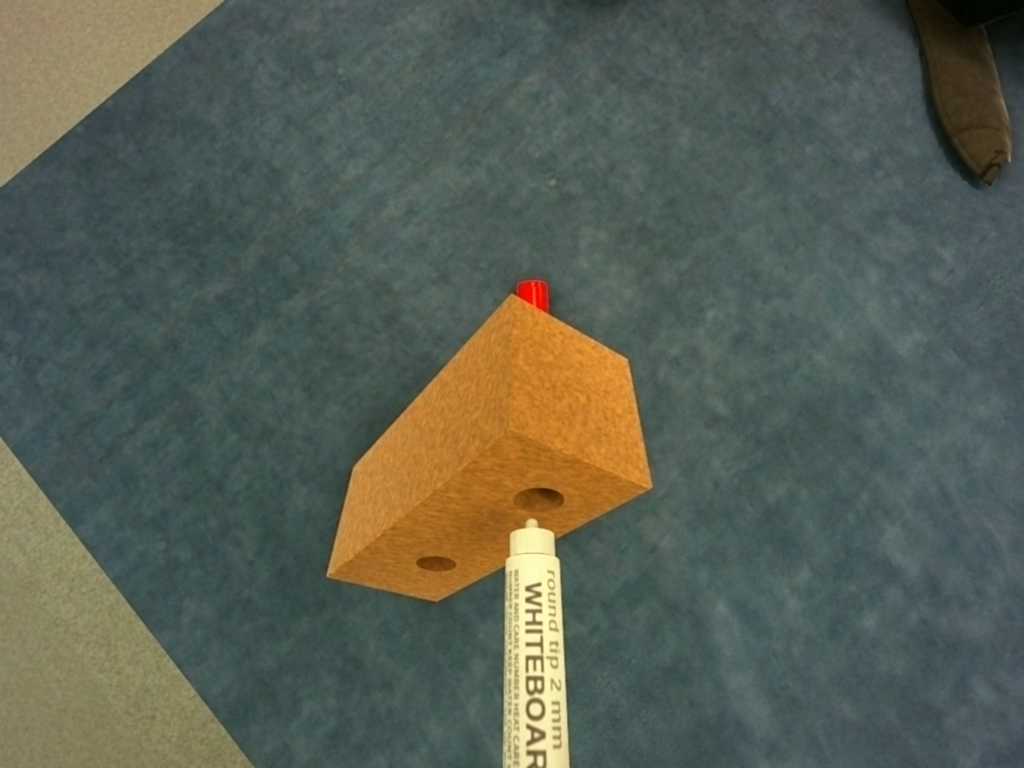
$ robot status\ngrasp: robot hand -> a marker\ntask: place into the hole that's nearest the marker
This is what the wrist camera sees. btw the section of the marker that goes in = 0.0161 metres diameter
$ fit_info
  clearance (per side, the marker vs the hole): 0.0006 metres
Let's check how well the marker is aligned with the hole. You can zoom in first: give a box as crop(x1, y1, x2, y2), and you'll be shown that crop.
crop(330, 388, 710, 768)
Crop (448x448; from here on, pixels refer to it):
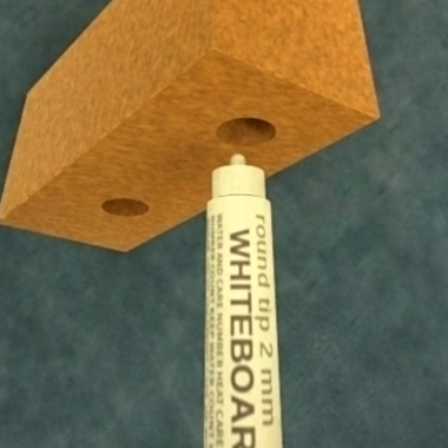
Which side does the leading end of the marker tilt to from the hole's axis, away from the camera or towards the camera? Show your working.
Leading end at (237, 154)
50 mm back along its center line: (241, 376)
If it were straight, that would be at (241, 374)
The difference has a component of 4.4 px away from the camera
At about 0.77 px/mm, that's 4.4 / 0.77 = 5.7 mm
Its rear end leans asin(5.7 / 50) = 7° that way, so its leading end points towards the camera
Final answer: Towards
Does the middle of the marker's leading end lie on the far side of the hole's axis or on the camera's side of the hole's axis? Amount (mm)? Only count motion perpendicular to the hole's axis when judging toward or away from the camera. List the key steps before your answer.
Leading end at (237, 154), hole at (246, 132)
Gap along the axis ≈ 9.9 mm
Pushed straight in, it lands at (237, 121)
Its miss has a component of 11.3 px towards the camera
Scale that way ≈ 1.72 px/mm
Offset = 11.3 / 1.72 = 6.6 mm
Final answer: 6.6 mm to the camera's side
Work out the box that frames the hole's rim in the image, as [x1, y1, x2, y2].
[216, 117, 276, 146]
